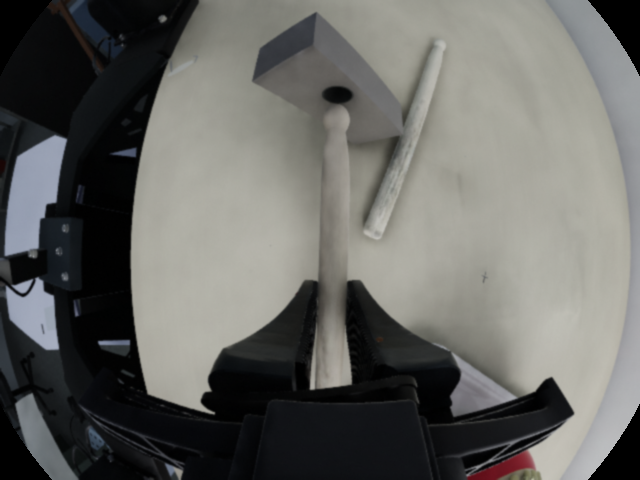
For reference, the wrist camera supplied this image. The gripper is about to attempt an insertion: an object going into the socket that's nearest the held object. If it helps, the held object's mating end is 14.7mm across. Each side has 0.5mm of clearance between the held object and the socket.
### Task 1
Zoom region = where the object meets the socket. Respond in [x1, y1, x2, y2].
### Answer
[260, 80, 390, 210]
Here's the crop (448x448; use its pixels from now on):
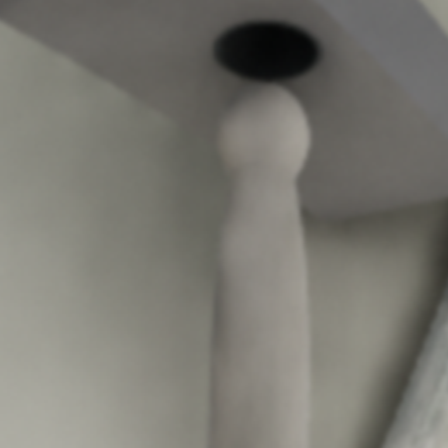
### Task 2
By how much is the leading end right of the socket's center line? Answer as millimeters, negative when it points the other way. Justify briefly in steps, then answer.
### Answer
Leading end at (263, 87), socket at (267, 52)
Gap along the axis ≈ 2.2 mm
Pushed straight in, it lands at (263, 77)
Its miss has a component of 3.5 px left
Scale that way ≈ 6.2 px/mm
Offset = 3.5 / 6.2 = 0.6 mm
Answer: -0.6
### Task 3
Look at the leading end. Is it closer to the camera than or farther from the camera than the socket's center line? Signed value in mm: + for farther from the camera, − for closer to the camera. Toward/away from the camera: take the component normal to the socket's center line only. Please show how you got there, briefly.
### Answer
Leading end at (263, 87), socket at (267, 52)
Gap along the axis ≈ 2.2 mm
Pushed straight in, it lands at (263, 77)
Its miss has a component of 25.1 px farther from the camera
Scale that way ≈ 3.4 px/mm
Offset = 25.1 / 3.4 = 7.4 mm
Answer: 7.4
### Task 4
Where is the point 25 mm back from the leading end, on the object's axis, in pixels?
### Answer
(262, 220)
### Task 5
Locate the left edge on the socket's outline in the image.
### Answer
(218, 50)
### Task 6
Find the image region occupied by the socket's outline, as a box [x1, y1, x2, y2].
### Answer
[218, 23, 317, 78]
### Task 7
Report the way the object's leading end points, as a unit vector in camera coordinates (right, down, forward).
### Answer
[0.03, -1.00, 0.04]
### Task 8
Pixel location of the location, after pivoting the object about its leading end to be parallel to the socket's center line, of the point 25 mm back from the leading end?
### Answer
(259, 219)
